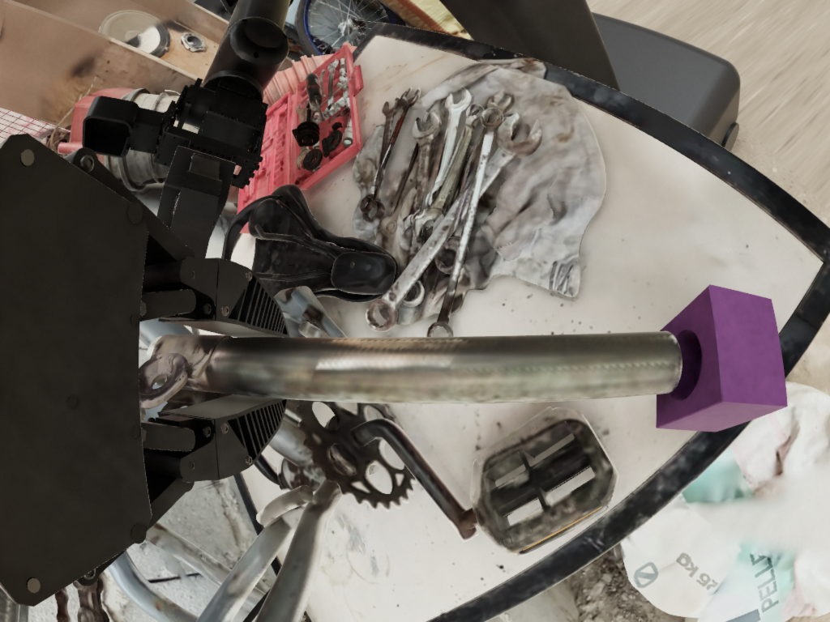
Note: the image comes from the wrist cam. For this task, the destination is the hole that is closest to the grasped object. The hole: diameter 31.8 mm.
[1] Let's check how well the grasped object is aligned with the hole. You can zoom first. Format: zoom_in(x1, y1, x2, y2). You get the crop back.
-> zoom_in(430, 150, 790, 510)
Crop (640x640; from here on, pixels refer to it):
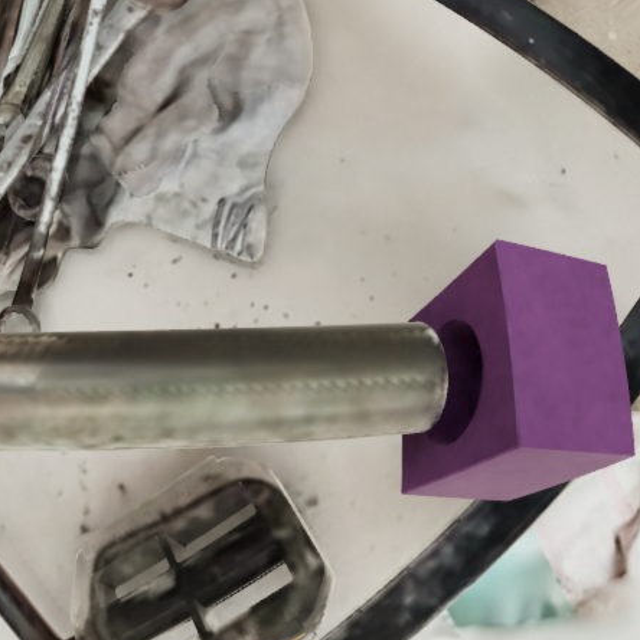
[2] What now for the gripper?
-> Swing the grasped object's rear end 9° toward the top of the picture, pivoting on its leading end. Shift the grasped object 1.7 mm to the near side. Then guide it straight in.
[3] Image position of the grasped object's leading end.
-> (420, 377)
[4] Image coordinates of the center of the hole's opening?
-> (448, 382)
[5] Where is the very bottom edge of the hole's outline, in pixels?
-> (437, 445)
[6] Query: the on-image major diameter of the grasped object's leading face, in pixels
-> 111
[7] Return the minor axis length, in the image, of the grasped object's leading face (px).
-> 53
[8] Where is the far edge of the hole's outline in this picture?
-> (419, 378)
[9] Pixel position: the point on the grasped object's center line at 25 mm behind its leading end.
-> (334, 382)
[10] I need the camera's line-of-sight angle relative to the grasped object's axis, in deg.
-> 59
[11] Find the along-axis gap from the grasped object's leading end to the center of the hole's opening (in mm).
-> 7.8
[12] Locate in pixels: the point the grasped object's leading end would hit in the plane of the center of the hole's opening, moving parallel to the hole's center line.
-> (445, 380)
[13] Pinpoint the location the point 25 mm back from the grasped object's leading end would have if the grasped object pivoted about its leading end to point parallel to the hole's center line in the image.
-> (334, 365)
